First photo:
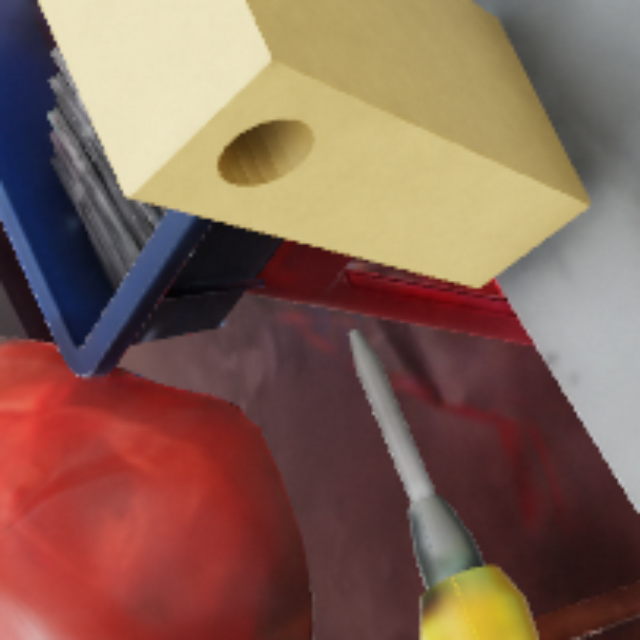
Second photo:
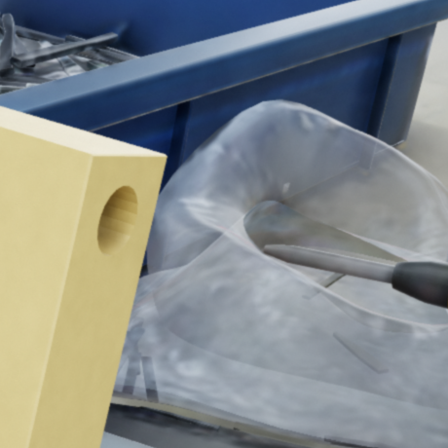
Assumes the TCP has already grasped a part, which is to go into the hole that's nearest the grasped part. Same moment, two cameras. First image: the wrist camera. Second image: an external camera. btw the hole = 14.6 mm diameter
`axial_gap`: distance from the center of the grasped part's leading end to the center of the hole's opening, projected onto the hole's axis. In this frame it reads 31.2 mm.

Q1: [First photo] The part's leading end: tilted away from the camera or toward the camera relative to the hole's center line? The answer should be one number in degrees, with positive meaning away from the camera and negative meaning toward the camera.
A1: +5
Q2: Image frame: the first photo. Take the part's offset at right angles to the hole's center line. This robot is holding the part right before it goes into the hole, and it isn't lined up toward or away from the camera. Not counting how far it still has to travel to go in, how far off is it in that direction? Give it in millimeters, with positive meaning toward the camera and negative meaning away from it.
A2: +4.0 mm
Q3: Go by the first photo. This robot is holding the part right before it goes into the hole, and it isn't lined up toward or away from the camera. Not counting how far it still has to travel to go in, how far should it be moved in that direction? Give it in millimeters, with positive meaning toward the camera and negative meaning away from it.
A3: -4.0 mm
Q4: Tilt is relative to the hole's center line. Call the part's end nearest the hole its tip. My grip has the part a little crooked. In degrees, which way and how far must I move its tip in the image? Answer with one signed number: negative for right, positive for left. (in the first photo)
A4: 2°
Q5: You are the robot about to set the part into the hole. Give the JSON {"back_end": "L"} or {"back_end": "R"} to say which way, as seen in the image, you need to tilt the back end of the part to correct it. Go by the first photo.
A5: {"back_end": "R"}
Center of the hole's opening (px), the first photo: [266, 153]
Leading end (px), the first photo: [354, 332]
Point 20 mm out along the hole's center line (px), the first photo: [322, 275]
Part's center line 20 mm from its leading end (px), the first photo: [408, 462]
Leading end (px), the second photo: [265, 249]
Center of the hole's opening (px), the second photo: [117, 221]
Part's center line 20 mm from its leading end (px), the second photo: [364, 268]
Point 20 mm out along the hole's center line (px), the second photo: [204, 249]
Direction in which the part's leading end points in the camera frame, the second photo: [-0.85, -0.18, 0.50]
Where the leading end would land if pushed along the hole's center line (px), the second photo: [127, 205]
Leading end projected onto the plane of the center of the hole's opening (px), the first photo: [263, 137]
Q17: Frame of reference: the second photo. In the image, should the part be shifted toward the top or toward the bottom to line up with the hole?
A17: Toward the bottom
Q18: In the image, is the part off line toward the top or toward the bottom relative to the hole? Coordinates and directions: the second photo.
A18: Toward the top
